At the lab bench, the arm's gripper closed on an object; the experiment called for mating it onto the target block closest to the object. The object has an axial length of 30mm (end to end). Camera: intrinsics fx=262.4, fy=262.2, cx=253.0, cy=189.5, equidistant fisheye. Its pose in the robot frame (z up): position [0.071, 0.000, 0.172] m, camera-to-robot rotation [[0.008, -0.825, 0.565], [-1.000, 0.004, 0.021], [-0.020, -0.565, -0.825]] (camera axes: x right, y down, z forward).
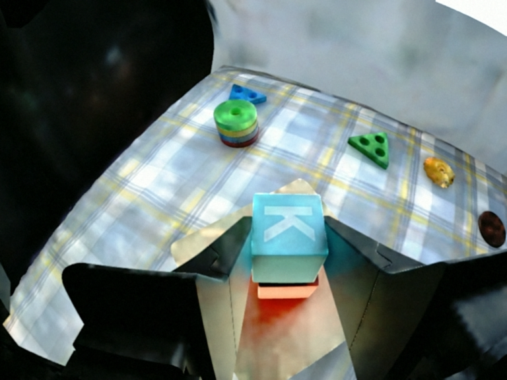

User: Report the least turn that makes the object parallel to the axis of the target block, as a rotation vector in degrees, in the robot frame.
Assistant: [0, -6, 0]
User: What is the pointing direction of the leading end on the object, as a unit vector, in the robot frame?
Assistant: [-0.10, 0.00, -0.99]
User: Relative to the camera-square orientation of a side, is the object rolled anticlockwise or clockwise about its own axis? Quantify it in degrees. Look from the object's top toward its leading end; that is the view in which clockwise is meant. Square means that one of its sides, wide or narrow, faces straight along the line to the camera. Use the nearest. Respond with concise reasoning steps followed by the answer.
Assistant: Across its leading end, its midline runs from (253, 255) to (311, 255)
Square to the camera, that would run from (254, 250) to (311, 260)
So it's rolled about 10° anticlockwise
Answer: 10° anticlockwise
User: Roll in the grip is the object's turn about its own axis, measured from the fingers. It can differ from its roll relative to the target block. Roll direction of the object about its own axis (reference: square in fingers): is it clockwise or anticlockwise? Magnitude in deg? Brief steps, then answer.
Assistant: Across its leading end, its midline runs from (253, 255) to (311, 255)
Square in the fingers, that would run from (253, 255) to (311, 254)
So it's rolled about 2° clockwise
Answer: 2° clockwise
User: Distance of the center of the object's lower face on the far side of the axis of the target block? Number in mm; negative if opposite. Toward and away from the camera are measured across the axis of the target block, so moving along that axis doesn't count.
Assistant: +0.2
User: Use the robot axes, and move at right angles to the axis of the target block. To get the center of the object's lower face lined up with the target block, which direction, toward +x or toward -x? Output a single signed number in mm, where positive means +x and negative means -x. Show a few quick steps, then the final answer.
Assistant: Move to the right ≈ 2.9 mm, along [-0.28, -0.96, 0.00]
Move further from the camera ≈ -0.2 mm, along [0.96, -0.28, 0.00]
x: 2.9 × -0.28 + -0.2 × 0.96 = -1.0 mm
Answer: -1.0
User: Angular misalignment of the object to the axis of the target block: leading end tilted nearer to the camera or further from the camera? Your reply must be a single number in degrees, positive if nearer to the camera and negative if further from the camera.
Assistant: +6
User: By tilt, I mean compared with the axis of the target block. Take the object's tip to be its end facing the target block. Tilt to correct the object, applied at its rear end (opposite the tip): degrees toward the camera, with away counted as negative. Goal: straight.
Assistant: 6°
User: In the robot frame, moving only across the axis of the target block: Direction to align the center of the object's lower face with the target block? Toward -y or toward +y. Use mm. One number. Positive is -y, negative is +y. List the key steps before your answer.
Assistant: Move to the right ≈ 2.9 mm, along [-0.28, -0.96, 0.00]
Move further from the camera ≈ -0.2 mm, along [0.96, -0.28, 0.00]
y: 2.9 × -0.96 + -0.2 × -0.28 = -2.7 mm
Answer: +2.7
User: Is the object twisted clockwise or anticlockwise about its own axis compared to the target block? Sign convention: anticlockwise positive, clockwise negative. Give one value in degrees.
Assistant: -1
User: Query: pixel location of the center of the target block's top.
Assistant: (288, 258)
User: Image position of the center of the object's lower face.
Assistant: (282, 255)
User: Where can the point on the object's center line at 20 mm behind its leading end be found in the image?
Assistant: (286, 235)
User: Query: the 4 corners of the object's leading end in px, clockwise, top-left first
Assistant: (254, 229), (309, 230), (314, 283), (252, 282)
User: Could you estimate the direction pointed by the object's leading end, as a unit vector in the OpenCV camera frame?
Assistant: [0.02, 0.65, 0.76]
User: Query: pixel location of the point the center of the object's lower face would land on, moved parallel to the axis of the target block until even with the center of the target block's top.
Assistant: (282, 256)
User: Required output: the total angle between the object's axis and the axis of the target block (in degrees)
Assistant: 6
